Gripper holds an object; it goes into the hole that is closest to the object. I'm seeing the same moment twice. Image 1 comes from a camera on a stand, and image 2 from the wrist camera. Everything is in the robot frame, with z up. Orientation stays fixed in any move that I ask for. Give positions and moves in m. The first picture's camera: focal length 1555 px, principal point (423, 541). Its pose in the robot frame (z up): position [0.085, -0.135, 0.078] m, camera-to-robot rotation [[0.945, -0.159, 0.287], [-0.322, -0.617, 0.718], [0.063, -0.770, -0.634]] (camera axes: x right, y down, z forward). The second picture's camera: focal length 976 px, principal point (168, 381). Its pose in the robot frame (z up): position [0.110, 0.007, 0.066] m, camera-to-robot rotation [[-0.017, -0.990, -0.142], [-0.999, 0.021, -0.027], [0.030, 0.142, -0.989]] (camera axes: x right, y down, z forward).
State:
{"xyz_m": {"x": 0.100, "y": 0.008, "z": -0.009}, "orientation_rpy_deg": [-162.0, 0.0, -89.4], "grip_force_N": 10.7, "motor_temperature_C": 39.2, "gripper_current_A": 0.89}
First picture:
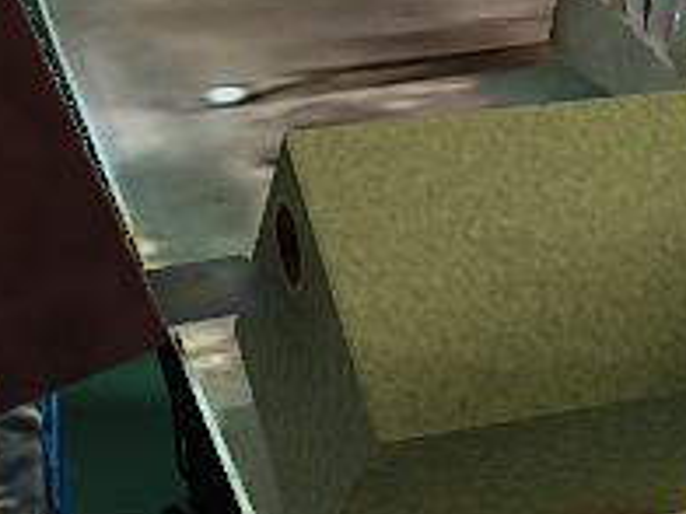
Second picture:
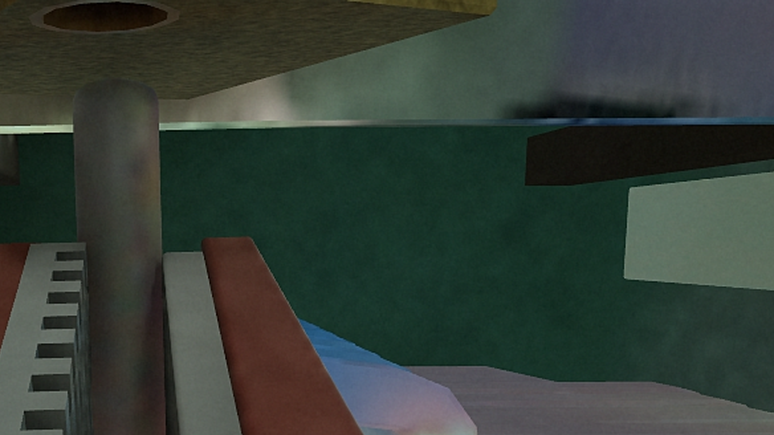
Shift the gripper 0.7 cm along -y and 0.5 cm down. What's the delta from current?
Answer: {"x": 0.000, "y": -0.007, "z": -0.005}
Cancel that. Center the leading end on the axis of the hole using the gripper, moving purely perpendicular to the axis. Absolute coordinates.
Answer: {"x": 0.100, "y": 0.008, "z": -0.005}
